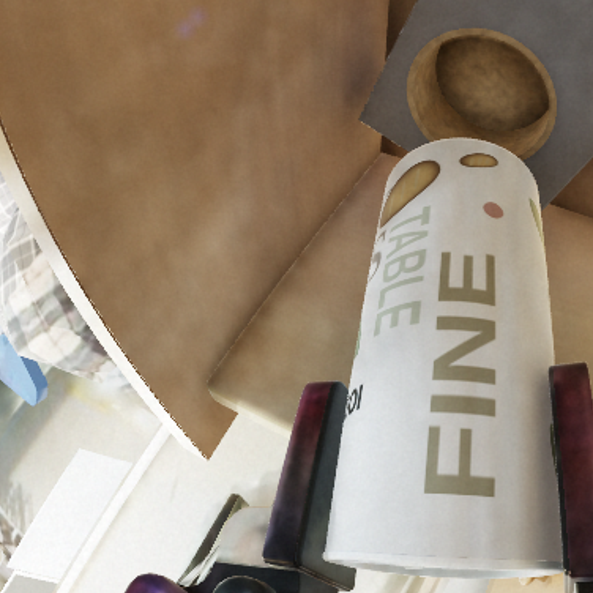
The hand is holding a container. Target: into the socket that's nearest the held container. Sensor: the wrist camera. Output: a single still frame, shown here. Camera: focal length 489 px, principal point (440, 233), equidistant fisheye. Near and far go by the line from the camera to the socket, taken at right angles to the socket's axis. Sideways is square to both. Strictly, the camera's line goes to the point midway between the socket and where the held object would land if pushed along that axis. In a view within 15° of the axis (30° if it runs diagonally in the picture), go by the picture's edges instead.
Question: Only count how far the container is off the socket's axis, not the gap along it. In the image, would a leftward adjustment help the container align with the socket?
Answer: Yes
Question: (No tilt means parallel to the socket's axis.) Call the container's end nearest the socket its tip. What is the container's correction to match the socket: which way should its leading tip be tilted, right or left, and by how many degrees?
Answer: Right, 16 degrees
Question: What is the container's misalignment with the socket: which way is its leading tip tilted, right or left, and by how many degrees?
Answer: Left, 16 degrees
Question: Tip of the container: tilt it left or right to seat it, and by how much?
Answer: Right by 16°
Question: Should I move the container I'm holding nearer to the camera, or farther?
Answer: I should move it nearer.
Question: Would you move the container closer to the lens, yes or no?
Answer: Yes
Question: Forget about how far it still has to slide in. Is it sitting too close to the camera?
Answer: No
